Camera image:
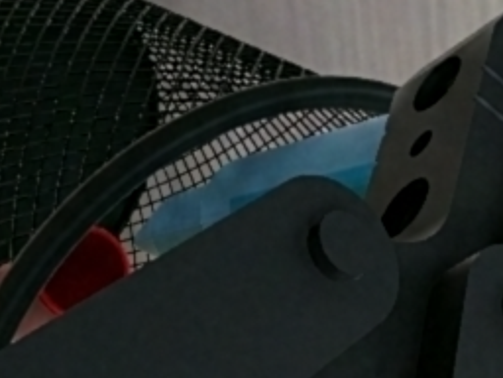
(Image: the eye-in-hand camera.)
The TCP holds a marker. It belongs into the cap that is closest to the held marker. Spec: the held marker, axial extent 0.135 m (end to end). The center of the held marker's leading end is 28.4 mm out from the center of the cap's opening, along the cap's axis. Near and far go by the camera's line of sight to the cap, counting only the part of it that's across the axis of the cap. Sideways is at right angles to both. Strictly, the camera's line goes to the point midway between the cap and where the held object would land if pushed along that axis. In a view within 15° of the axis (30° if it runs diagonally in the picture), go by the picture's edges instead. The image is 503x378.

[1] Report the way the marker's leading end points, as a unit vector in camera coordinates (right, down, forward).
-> [-0.64, 0.17, 0.75]

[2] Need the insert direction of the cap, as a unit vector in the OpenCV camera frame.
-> [-0.57, 0.23, 0.79]

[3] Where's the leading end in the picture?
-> [142, 240]

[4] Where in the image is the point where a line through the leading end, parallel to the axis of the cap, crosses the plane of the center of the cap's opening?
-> [83, 267]

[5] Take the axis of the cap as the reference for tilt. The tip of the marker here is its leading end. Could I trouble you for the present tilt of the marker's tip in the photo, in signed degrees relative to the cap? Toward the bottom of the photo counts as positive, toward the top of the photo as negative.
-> -4.9°

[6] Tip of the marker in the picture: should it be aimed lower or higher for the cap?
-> lower

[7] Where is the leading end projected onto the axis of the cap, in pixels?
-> [143, 245]

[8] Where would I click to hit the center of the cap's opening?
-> [83, 272]

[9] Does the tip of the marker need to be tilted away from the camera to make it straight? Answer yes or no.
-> yes

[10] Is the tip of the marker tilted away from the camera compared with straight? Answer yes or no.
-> no

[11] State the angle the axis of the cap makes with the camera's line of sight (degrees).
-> 19.6
